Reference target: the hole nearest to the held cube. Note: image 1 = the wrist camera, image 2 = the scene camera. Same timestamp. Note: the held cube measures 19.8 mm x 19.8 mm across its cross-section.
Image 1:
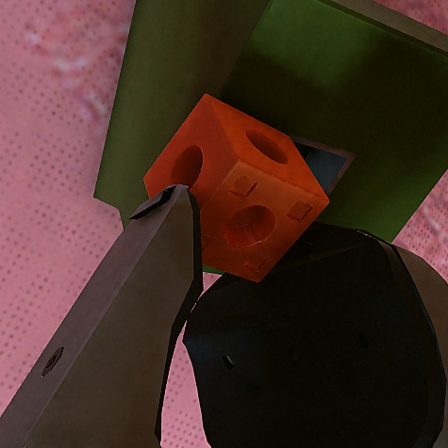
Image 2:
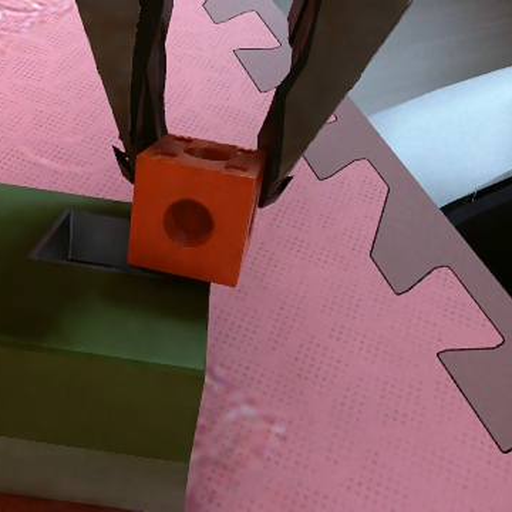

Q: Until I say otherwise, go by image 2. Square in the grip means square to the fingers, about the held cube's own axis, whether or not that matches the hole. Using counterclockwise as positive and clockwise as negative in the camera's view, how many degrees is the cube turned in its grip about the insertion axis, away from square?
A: -10°

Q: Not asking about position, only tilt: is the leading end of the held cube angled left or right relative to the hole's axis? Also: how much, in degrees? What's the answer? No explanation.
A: 0°

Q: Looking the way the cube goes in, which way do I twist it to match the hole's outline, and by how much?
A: Counterclockwise, 9°

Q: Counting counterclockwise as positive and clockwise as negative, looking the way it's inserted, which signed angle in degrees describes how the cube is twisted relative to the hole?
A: -9°

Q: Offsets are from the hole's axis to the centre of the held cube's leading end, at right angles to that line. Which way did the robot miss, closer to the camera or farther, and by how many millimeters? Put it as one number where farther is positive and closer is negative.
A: -7.1 mm

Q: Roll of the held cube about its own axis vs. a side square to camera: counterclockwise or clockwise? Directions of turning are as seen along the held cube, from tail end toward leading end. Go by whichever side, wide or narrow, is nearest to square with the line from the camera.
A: clockwise
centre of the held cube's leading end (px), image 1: (216, 156)
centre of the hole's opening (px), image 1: (270, 191)
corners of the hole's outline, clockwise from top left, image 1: (247, 127), (348, 157), (289, 245), (191, 225)
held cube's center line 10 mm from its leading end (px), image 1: (232, 189)
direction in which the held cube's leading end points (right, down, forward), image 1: [-0.30, -0.59, 0.75]
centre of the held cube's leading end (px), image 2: (192, 254)
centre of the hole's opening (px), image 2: (114, 240)
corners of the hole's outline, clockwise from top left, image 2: (70, 211), (178, 227), (167, 275), (35, 256)
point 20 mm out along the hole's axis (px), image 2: (122, 142)
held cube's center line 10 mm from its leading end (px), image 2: (199, 205)
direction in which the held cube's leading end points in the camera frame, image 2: [-0.13, 0.89, 0.43]
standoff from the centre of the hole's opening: 2.2 mm
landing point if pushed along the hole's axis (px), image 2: (190, 264)
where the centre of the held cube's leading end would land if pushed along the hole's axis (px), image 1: (213, 149)

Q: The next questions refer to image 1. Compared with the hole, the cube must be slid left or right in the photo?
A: Right
